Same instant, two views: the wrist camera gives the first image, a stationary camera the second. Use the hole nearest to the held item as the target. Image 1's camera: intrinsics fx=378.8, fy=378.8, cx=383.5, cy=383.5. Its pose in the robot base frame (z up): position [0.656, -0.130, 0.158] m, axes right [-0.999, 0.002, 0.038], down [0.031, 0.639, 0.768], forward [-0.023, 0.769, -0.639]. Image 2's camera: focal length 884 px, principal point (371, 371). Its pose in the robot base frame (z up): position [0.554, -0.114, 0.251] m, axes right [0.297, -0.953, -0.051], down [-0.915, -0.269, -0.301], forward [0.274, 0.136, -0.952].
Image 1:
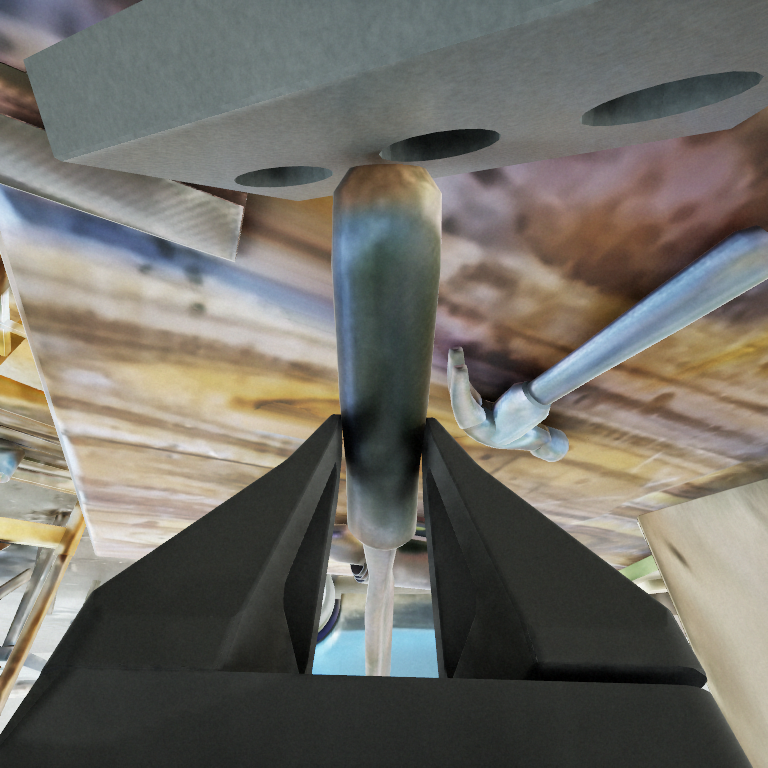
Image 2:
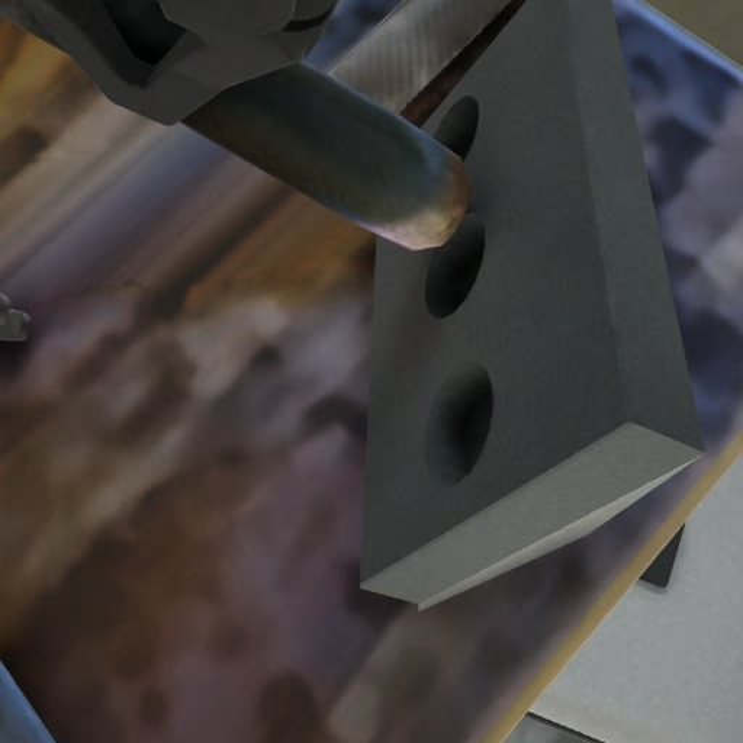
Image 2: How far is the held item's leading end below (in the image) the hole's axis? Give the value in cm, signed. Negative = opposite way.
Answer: -1.1
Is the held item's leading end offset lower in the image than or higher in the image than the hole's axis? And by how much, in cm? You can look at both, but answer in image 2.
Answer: 1.1 cm higher
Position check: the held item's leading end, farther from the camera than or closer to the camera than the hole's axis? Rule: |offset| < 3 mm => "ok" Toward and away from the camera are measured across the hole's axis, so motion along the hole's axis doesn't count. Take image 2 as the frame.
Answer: Farther
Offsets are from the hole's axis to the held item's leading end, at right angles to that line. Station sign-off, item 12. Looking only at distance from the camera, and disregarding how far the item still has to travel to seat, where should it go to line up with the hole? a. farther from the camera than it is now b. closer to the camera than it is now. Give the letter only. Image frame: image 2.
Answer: b
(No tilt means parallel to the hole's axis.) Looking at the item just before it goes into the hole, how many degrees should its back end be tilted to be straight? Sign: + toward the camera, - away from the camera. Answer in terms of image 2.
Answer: +5°
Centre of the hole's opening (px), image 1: (438, 147)
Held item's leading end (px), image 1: (387, 170)
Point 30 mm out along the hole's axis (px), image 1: (442, 279)
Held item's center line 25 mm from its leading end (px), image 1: (385, 278)
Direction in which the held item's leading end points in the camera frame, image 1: [0.01, -0.93, -0.37]
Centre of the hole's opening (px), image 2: (453, 265)
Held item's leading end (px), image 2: (451, 212)
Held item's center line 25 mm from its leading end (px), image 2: (361, 161)
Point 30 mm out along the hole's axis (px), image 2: (343, 214)
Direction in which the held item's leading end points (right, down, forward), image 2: [0.85, 0.41, 0.33]
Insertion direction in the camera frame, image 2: [0.85, 0.33, 0.40]
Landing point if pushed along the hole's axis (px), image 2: (463, 219)
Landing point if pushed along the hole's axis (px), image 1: (385, 152)
